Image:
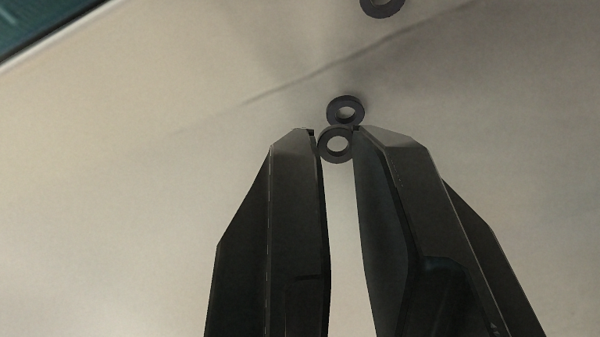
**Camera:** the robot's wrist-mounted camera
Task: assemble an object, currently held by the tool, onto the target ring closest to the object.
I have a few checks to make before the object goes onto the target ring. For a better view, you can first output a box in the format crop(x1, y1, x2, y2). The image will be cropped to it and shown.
crop(260, 60, 380, 180)
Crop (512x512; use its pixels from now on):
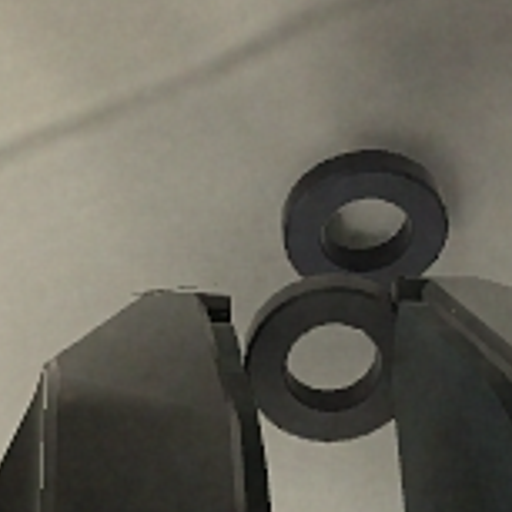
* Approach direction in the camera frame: [-0.04, -0.70, 0.71]
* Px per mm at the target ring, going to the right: 17.6
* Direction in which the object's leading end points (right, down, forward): [-0.02, -0.51, 0.86]
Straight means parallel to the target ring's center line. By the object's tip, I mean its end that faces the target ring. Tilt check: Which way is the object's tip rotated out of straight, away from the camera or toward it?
The tip is rotated 14° away from the camera.
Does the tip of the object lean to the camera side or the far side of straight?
It leans to the far side, by 14°.
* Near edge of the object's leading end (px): (316, 272)
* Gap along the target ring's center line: 9.0 mm
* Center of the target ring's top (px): (366, 236)
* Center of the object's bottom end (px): (329, 349)
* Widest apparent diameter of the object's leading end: 176 px
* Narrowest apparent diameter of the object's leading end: 153 px
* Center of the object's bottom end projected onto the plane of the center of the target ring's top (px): (314, 246)
